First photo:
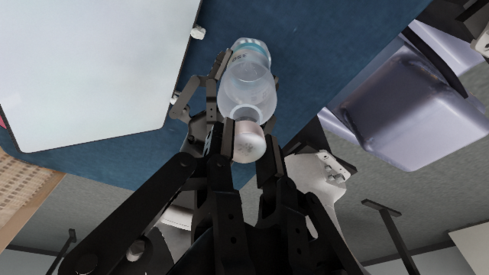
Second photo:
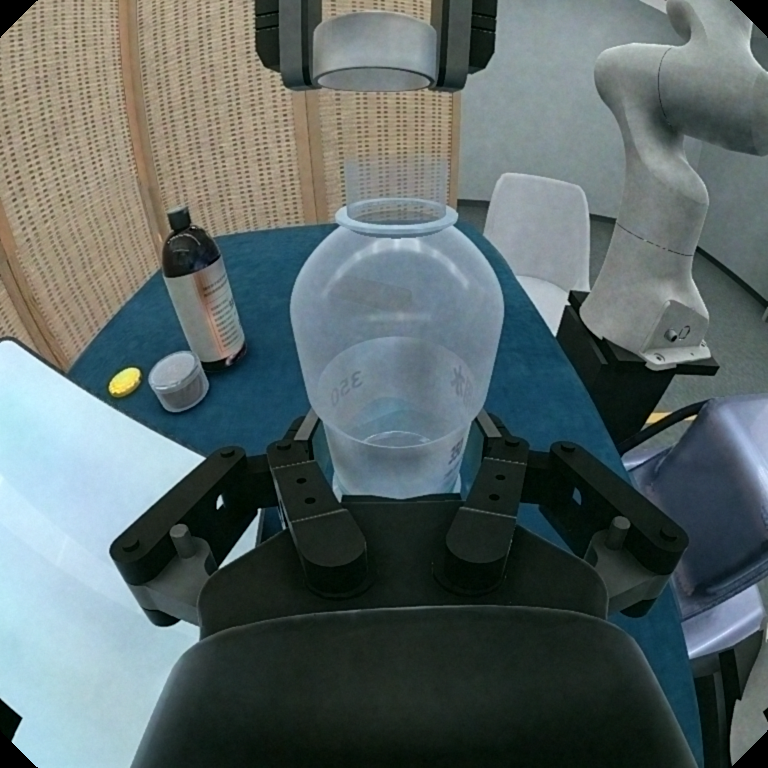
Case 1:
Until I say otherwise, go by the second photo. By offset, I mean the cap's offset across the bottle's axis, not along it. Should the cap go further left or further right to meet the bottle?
right
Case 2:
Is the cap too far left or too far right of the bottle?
left
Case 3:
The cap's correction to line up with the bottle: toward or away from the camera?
Toward
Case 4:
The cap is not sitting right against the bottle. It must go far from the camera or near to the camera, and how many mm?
Near to the camera, by 7.6 mm.
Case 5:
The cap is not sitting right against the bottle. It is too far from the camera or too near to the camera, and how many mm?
Too far from the camera, by 7.6 mm.
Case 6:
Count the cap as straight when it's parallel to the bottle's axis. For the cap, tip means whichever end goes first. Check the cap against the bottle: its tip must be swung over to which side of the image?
Right
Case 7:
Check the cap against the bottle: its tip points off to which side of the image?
Left
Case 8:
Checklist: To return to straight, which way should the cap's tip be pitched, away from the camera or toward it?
The tip should be pitched 8° away from the camera.
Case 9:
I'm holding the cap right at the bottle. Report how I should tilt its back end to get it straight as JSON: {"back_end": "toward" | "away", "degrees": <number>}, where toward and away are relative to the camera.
{"back_end": "toward", "degrees": 8}
